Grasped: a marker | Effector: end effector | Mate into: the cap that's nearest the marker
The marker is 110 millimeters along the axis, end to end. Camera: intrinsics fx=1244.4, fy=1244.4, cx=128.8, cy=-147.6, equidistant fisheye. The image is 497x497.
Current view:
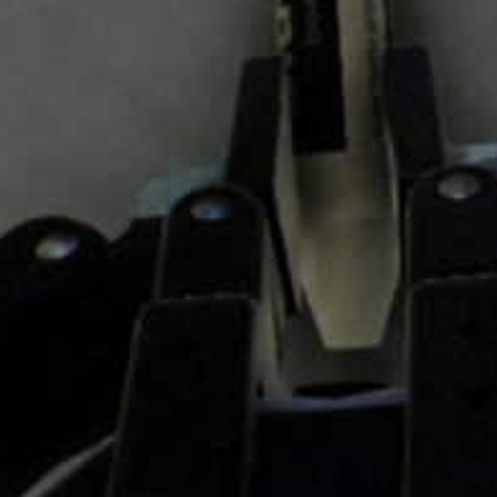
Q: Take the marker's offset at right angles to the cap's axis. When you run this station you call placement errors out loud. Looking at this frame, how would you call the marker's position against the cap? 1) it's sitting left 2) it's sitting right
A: 2
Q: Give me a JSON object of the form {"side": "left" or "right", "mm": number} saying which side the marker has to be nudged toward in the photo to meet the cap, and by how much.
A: {"side": "left", "mm": 1.9}
